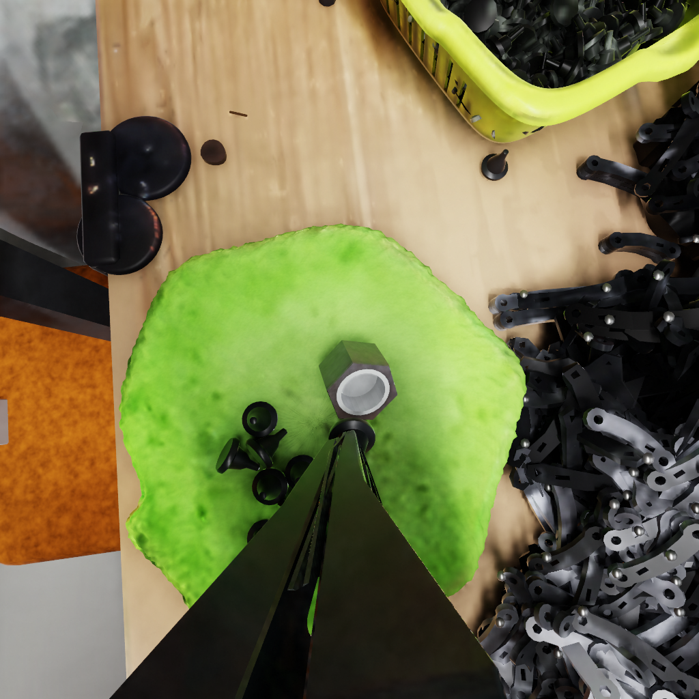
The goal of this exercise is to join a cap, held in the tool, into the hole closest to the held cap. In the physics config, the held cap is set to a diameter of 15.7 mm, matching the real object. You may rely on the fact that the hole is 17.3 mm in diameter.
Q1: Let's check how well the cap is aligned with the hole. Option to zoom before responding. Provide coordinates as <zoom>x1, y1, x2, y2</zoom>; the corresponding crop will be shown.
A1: <zoom>260, 330, 430, 500</zoom>
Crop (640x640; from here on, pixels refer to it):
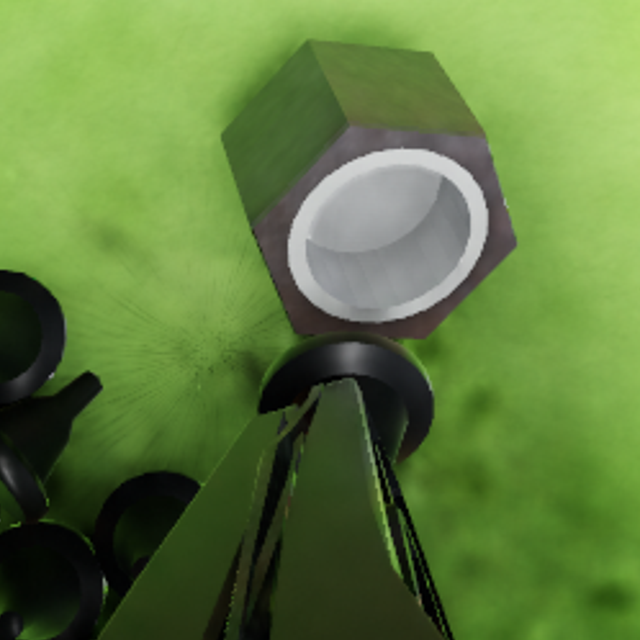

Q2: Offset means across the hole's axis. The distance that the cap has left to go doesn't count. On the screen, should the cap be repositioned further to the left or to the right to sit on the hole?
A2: It should be repositioned further to the right.

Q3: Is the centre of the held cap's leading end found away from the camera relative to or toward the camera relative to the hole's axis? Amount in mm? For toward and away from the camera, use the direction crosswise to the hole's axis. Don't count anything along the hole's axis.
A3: away, 1.0 mm

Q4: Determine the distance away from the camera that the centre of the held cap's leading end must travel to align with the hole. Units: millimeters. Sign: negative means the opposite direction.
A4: -1.0

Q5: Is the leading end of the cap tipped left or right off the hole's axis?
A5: right

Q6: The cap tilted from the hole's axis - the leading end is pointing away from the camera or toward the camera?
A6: away

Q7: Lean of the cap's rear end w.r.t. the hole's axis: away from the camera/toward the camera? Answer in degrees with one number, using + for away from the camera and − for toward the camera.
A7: -3.6

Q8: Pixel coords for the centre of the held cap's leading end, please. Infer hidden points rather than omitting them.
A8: (344, 392)

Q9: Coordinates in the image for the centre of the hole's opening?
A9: (389, 238)

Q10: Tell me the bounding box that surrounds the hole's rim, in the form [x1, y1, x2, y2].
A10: [305, 164, 470, 308]

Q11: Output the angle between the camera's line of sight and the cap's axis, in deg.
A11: 40.6°

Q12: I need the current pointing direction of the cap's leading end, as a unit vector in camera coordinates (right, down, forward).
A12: [-0.05, -0.47, 0.88]

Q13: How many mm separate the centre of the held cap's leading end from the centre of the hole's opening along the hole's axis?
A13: 17.2 mm

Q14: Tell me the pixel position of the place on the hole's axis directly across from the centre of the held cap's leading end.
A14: (439, 343)

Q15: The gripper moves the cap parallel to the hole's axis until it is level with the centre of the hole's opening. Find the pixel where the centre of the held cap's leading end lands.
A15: (304, 282)
